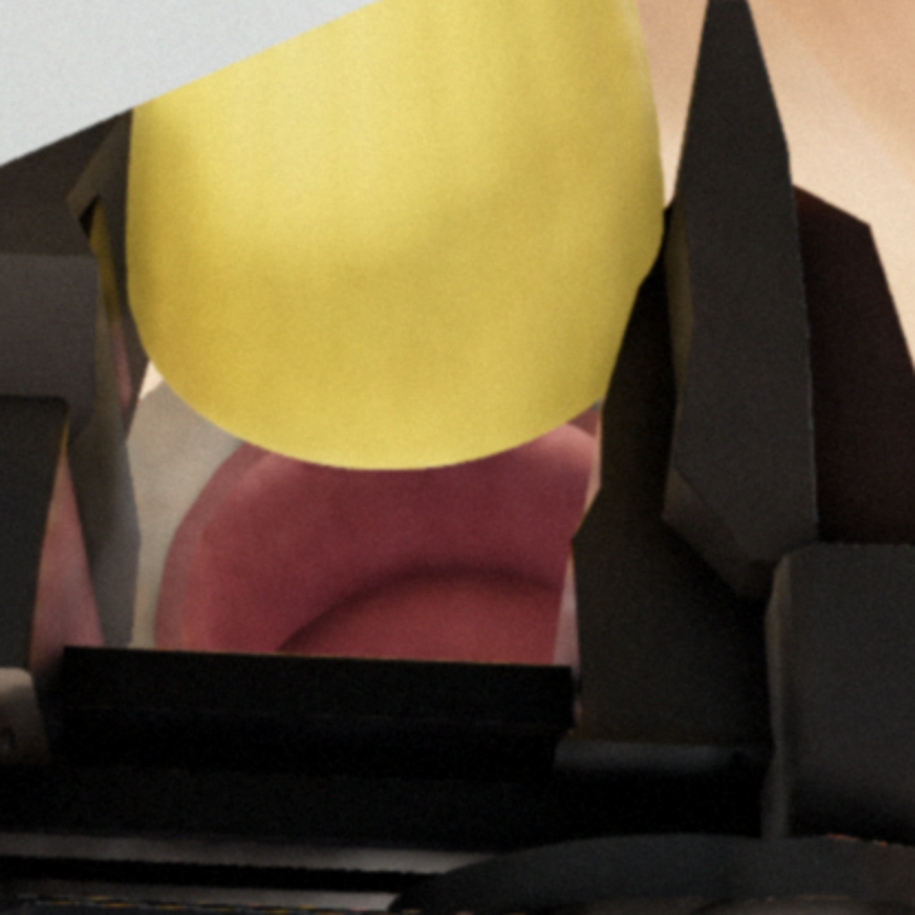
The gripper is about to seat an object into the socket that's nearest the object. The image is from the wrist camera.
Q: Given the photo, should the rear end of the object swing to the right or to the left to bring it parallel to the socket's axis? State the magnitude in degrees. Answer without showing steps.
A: 1.4 deg left

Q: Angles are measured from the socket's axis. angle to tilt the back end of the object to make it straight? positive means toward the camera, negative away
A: +9.8°

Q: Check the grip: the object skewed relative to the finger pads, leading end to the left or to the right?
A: right

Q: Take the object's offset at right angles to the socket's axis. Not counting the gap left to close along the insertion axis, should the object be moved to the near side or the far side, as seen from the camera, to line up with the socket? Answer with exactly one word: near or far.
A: near

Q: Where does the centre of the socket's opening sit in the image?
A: x=435, y=603

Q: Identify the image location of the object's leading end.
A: x=399, y=297

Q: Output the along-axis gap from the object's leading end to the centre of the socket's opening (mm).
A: 29

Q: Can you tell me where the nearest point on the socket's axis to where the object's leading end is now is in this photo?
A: x=410, y=349

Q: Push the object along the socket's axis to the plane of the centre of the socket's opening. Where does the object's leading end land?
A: x=425, y=554

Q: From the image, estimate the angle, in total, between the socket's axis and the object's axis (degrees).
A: 9.9
